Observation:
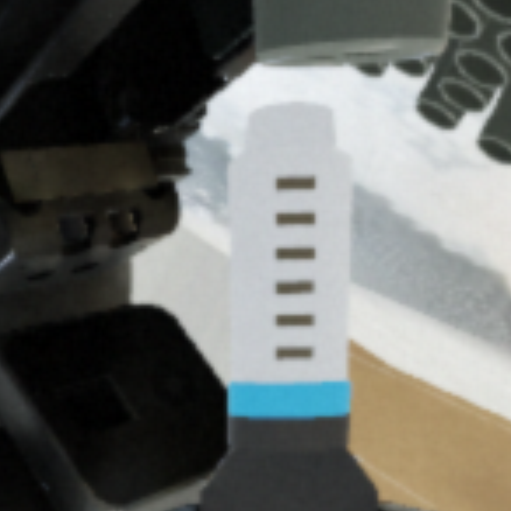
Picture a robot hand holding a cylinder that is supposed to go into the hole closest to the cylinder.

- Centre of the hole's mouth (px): (349, 58)
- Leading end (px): (290, 115)
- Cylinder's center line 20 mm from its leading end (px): (289, 296)
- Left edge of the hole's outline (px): (266, 64)
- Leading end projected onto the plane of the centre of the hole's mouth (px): (290, 62)
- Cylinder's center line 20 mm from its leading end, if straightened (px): (292, 294)
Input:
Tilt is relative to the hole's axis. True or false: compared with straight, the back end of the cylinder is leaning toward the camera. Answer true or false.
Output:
true
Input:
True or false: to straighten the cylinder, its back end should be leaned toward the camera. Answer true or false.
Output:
false
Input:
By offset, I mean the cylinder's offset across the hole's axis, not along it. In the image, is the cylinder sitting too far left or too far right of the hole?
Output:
Left
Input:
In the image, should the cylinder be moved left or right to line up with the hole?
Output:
Right
